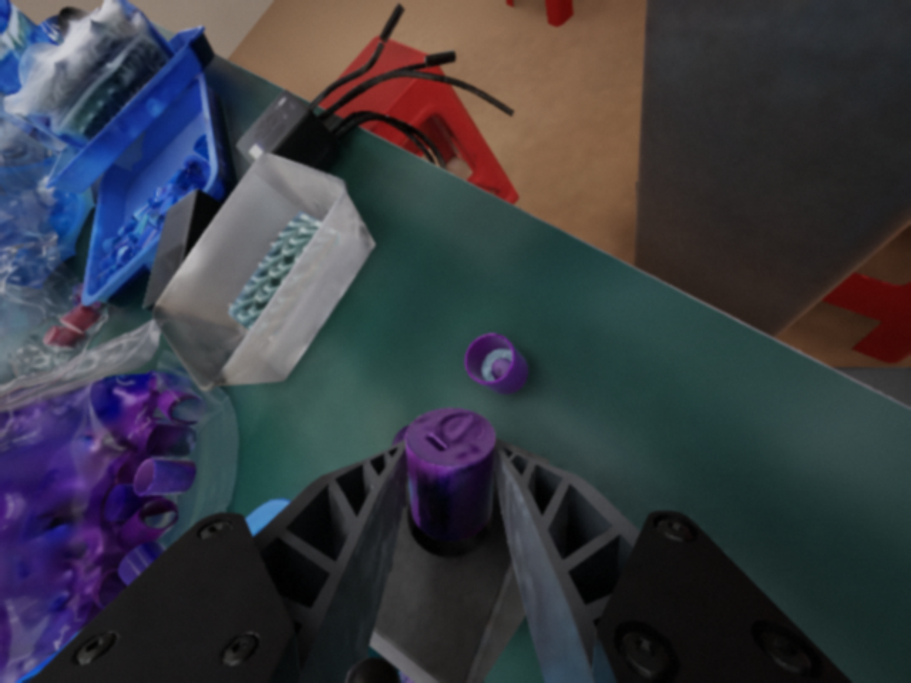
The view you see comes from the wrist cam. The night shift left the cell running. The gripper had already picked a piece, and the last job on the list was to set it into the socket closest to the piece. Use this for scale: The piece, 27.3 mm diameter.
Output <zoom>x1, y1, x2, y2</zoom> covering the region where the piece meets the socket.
<zoom>380, 420, 560, 600</zoom>
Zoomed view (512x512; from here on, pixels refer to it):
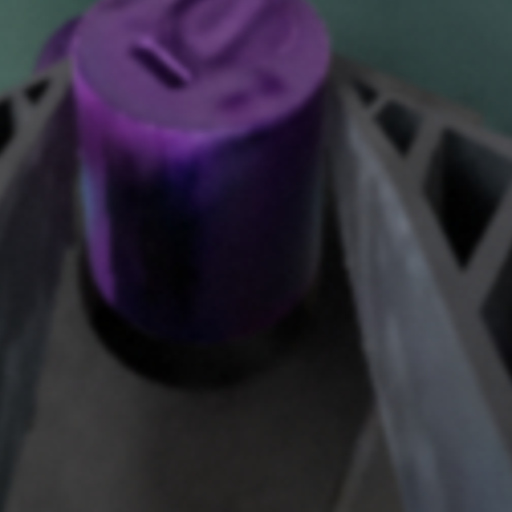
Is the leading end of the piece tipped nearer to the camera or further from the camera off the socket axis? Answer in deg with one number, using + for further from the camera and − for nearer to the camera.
-11
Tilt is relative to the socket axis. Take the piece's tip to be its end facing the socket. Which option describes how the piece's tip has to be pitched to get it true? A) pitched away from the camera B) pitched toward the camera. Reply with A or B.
A
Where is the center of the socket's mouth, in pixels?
(198, 260)
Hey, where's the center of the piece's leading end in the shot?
(204, 239)
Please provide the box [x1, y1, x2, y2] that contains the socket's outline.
[78, 155, 319, 388]
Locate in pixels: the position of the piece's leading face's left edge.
(89, 242)
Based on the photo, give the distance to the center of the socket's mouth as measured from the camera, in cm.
13.3 cm
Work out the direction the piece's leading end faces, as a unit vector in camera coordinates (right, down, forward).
[0.01, 0.91, 0.41]
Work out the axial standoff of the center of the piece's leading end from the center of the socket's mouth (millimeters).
4.0 mm
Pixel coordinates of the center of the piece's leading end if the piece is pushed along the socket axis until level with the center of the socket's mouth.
(204, 257)
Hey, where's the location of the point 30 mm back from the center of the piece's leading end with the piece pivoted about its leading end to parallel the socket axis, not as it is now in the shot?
(201, 78)
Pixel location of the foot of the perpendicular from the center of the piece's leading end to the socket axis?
(198, 242)
